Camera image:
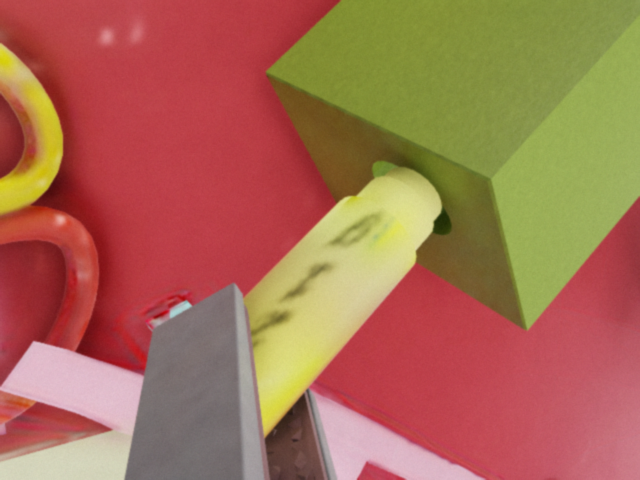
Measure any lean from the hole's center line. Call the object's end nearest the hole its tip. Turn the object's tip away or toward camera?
toward
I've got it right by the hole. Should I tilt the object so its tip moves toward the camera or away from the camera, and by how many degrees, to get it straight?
Tip toward the camera, 14°
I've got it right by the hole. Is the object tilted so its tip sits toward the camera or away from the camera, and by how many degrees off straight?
Tip away from the camera, 14°
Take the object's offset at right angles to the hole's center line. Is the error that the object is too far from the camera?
No
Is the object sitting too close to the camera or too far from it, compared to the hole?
Too close
